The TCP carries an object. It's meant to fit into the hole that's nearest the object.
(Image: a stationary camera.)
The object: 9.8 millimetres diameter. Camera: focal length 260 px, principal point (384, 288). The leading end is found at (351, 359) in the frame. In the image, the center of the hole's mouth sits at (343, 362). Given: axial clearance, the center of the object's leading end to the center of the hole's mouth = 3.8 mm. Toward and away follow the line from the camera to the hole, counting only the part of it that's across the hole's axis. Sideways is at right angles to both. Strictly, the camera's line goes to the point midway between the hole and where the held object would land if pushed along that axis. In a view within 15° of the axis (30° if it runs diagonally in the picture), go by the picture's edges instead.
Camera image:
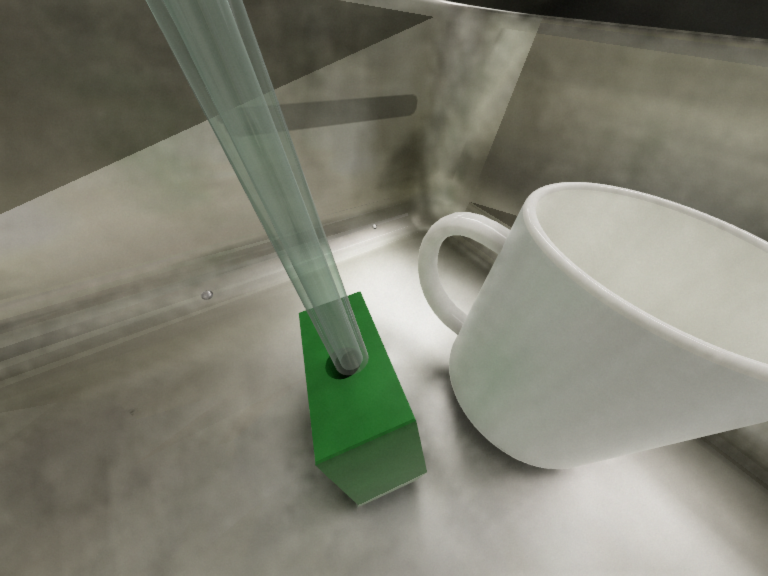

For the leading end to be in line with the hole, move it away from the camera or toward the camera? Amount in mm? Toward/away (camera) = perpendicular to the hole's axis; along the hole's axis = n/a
away, 3.5 mm
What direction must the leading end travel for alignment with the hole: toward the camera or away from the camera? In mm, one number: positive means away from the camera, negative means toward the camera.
3.5
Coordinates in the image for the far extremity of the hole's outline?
(337, 349)
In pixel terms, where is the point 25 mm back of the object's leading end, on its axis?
(324, 296)
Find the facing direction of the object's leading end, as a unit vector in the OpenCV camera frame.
[0.17, 0.75, 0.64]
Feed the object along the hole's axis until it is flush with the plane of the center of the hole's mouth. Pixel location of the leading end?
(354, 367)
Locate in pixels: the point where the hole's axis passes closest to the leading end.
(339, 355)
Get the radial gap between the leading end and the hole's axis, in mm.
4.4 mm
